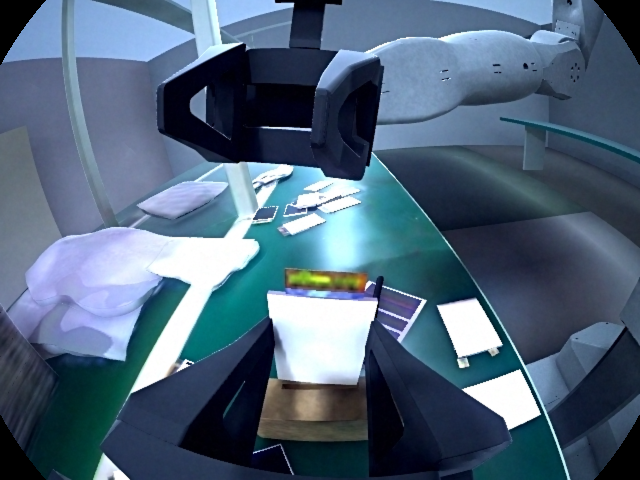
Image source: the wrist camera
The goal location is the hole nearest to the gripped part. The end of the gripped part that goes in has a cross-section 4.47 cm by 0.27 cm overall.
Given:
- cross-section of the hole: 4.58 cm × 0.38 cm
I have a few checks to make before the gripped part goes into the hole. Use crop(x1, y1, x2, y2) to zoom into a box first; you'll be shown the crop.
crop(240, 240, 420, 420)
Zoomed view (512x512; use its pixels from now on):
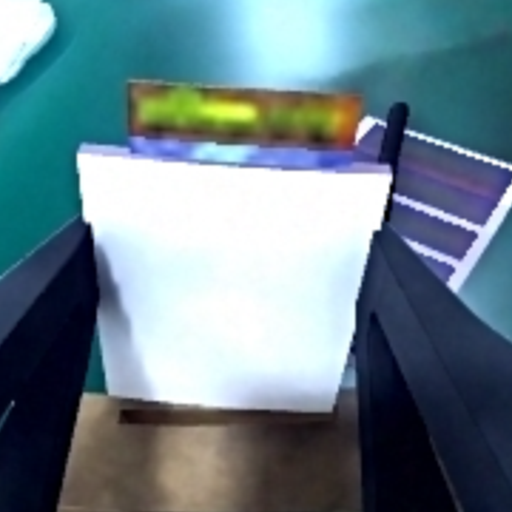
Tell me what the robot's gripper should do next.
Swing the gripped part's top 12 degrees to the left, pivoting on its lower end. Then guide it straight in.
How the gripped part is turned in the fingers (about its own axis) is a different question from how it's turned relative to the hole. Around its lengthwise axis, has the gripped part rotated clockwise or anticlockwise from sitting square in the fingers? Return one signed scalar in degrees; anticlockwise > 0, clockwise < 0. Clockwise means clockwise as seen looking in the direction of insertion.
0
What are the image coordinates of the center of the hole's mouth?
[225, 417]
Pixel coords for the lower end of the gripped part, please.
[219, 401]
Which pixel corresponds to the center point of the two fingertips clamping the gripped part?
[230, 246]
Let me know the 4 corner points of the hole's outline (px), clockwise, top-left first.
[120, 409], [337, 404], [338, 419], [117, 424]
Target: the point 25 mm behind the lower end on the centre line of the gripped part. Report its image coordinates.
[225, 329]
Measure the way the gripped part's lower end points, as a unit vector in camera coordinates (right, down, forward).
[-0.05, 0.90, 0.44]
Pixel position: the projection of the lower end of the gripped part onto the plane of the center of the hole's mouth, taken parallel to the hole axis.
[225, 416]
